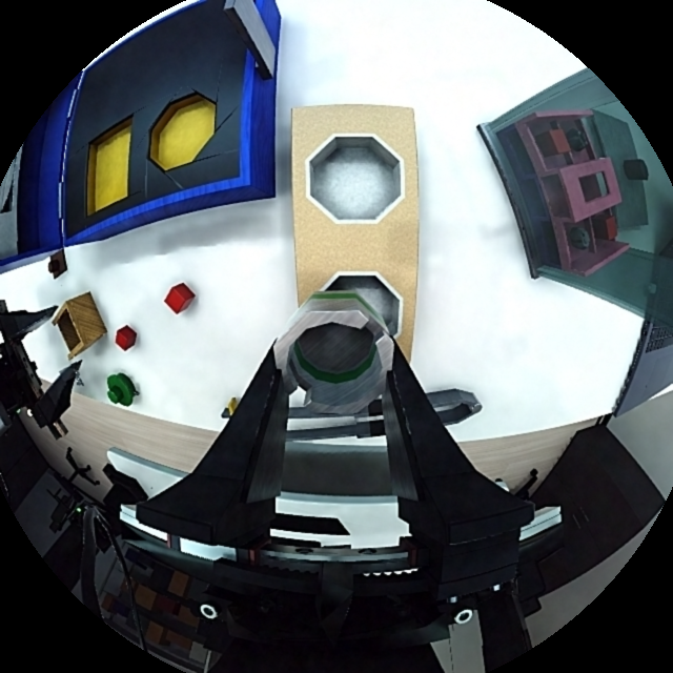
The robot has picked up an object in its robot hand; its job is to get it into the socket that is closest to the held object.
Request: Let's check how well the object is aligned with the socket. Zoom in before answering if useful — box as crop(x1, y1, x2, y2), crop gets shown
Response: crop(230, 220, 430, 420)
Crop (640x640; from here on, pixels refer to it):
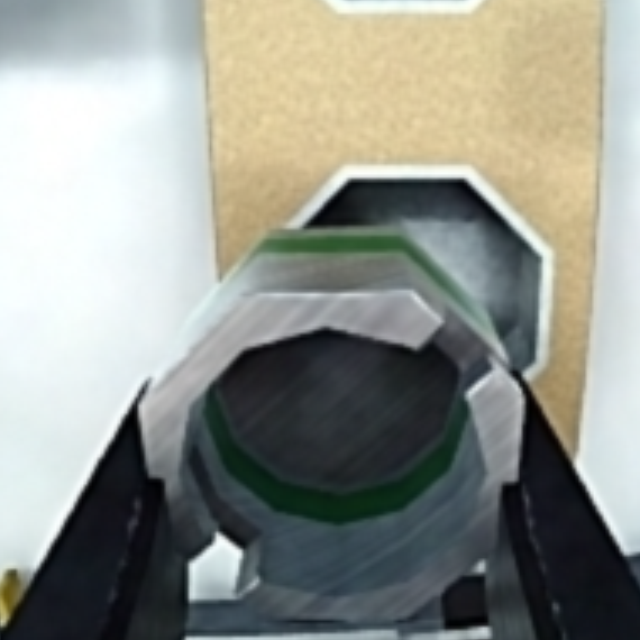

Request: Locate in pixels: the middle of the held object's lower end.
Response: (338, 369)

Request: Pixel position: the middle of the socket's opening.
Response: (407, 311)

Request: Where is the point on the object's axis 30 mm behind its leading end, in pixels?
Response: (331, 475)

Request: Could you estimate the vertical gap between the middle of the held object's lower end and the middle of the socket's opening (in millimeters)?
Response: 18.0 mm

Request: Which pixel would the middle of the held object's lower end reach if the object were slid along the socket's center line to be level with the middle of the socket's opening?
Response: (342, 327)

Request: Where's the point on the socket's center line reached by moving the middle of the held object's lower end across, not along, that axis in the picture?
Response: (412, 351)

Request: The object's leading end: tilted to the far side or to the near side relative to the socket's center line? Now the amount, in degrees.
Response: 0°

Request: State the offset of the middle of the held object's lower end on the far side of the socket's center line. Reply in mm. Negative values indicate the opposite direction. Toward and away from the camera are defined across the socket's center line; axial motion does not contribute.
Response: 2.6

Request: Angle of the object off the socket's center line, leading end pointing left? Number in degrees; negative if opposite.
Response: 0
